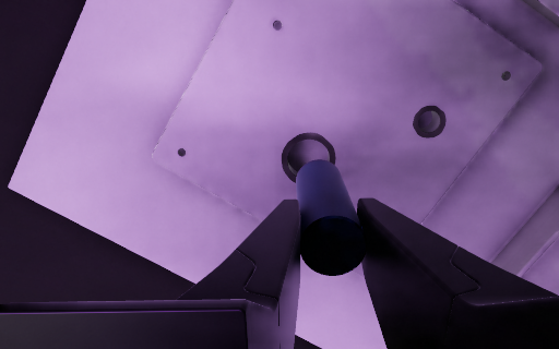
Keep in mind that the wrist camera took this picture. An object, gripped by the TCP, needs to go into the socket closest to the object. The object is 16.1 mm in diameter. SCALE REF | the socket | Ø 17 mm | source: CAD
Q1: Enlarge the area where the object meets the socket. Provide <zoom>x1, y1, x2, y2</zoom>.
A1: <zoom>220, 60, 420, 260</zoom>
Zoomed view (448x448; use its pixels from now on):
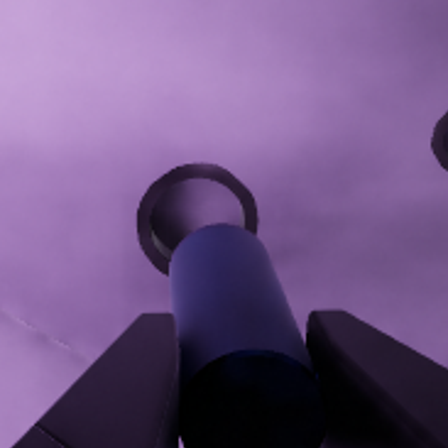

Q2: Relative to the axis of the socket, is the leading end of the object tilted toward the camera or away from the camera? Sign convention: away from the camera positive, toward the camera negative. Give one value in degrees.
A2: 1

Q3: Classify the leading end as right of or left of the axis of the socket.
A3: Right

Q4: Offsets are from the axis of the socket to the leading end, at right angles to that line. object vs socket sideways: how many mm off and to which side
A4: 2 mm, right

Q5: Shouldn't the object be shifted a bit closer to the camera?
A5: Yes

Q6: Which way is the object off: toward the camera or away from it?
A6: Away from the camera, 2 mm.

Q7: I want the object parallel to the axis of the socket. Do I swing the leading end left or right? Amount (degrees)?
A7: 0°

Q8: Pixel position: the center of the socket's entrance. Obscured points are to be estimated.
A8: (197, 224)

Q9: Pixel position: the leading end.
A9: (220, 272)

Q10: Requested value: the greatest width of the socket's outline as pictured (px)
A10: 96 px

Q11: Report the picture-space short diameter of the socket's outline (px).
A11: 91 px

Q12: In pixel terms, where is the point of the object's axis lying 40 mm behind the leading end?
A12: (245, 382)

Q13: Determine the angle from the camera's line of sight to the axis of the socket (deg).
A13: 17°

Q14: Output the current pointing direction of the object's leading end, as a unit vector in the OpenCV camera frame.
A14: [0.02, -0.30, 0.95]

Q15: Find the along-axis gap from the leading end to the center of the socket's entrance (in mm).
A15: 22 mm

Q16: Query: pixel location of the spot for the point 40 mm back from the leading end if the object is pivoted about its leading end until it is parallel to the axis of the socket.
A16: (248, 386)

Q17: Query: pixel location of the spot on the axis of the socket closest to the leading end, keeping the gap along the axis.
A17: (205, 265)
